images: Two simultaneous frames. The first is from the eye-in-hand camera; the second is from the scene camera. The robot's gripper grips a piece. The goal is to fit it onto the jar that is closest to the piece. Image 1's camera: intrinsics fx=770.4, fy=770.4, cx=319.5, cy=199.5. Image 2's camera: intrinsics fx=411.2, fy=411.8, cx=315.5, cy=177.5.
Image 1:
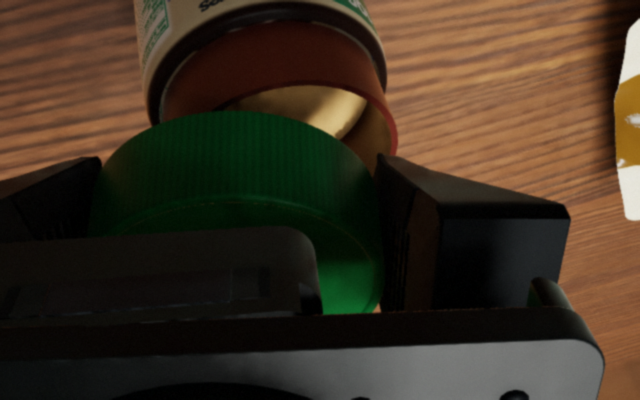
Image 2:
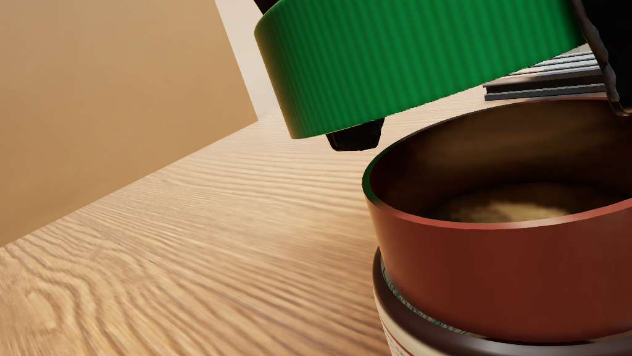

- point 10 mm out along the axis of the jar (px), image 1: (295, 194)
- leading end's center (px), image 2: (437, 83)
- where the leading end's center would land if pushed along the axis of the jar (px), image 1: (229, 169)
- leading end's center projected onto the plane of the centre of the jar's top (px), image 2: (448, 141)
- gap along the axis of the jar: 13.6 mm
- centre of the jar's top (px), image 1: (287, 164)

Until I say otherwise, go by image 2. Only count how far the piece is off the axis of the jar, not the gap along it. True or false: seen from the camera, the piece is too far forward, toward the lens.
False

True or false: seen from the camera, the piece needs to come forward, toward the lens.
True

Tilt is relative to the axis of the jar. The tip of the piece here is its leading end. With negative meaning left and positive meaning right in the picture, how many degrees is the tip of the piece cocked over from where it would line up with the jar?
6°

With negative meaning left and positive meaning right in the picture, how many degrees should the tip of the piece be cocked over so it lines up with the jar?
-6°
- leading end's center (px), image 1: (237, 212)
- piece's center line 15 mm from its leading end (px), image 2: (416, 14)
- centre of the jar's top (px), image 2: (507, 147)

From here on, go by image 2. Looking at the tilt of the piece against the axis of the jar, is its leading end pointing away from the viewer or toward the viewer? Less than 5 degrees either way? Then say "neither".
toward
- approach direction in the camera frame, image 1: [-0.22, -0.78, 0.58]
